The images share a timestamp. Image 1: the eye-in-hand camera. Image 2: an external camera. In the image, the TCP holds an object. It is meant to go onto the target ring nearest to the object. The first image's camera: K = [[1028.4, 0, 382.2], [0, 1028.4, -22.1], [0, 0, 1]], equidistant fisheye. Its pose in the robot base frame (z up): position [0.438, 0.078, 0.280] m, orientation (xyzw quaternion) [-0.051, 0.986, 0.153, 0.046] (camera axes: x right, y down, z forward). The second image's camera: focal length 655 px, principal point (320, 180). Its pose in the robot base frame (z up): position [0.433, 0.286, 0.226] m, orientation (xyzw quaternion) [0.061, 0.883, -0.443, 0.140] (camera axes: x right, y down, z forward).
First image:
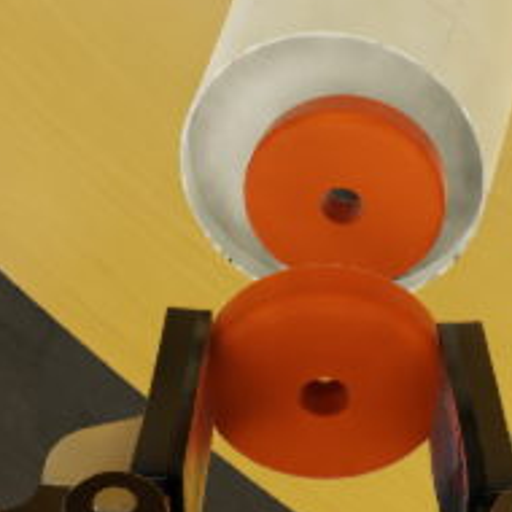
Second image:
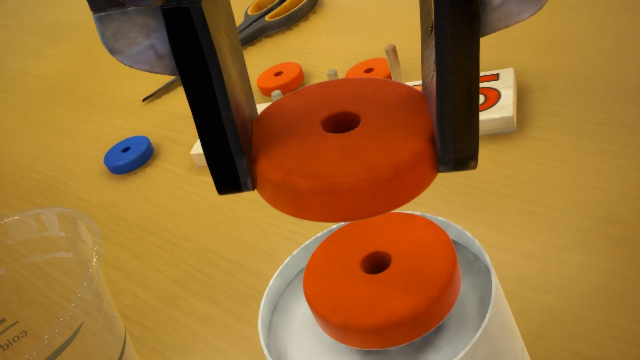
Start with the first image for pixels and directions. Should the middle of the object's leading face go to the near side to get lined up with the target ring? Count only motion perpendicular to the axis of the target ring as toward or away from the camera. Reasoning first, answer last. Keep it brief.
The first image: leading end at (324, 357), target ring at (341, 206)
The second image: leading end at (347, 164), target ring at (375, 261)
Let g be the gap along the axis, d the offset away from the first image's camera, and s the offset to the right in the first image
s ≈ 4.0 mm
In the first image it looks 23.8 mm out along the axis: 0.52 g + 0.86 d - 0.02 s = 23.8
In the second image it looks 19.7 mm out along the axis: 0.73 g - 0.64 d - 0.23 s = 19.7
Solving: g = 34.4 mm, d = 7.0 mm
Answer: yes
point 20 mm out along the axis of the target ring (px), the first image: (324, 266)
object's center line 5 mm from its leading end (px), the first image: (324, 377)
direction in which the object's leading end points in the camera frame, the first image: [-0.05, -0.31, 0.95]
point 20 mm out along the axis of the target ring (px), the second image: (352, 198)
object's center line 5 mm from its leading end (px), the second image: (344, 143)
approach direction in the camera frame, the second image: [0.30, 0.77, 0.57]
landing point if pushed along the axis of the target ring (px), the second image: (389, 282)
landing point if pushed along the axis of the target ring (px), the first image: (353, 243)
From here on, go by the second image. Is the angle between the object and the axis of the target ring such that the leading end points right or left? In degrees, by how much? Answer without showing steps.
9° left
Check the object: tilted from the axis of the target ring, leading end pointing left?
yes
